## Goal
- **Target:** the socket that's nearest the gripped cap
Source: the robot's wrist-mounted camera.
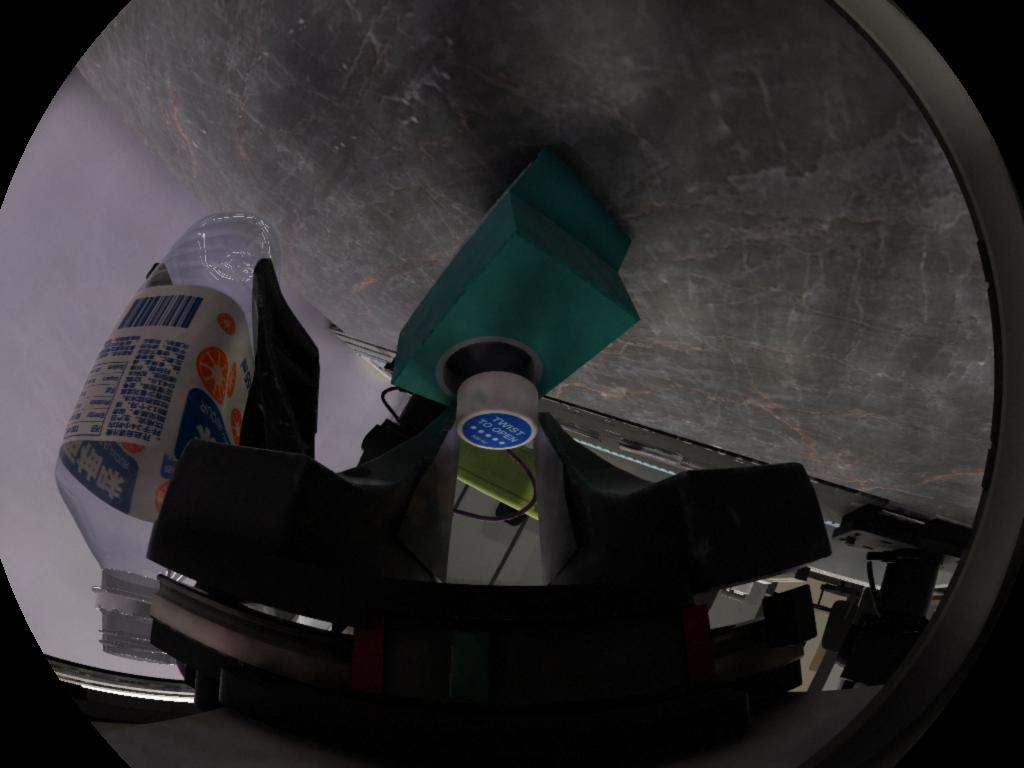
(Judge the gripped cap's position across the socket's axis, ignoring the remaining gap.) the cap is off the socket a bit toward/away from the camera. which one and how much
away, 11 mm
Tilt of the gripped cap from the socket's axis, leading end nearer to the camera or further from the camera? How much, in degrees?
Nearer, 2°
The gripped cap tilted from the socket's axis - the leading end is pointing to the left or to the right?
Right
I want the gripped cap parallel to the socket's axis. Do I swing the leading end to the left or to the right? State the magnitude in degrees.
Left, 4°
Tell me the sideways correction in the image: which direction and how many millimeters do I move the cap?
Left, 3 mm
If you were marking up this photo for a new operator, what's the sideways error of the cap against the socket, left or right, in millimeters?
Right, 3 mm
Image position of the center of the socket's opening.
(489,375)
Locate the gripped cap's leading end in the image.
(497,396)
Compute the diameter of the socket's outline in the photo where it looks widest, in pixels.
93 px
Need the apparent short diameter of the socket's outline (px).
61 px
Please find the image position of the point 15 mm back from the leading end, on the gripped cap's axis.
(496,430)
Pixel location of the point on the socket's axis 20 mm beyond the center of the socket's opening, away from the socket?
(491,421)
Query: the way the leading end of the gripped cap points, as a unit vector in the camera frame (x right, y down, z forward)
[0.00, -0.80, 0.60]
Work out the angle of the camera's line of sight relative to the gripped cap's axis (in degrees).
55°
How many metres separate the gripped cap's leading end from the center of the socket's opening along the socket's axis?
0.001 m
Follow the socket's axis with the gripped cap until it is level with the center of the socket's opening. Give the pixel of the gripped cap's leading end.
(497,393)
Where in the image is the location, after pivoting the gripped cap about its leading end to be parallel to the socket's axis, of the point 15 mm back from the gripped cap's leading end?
(500,429)
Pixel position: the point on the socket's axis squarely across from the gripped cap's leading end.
(489,378)
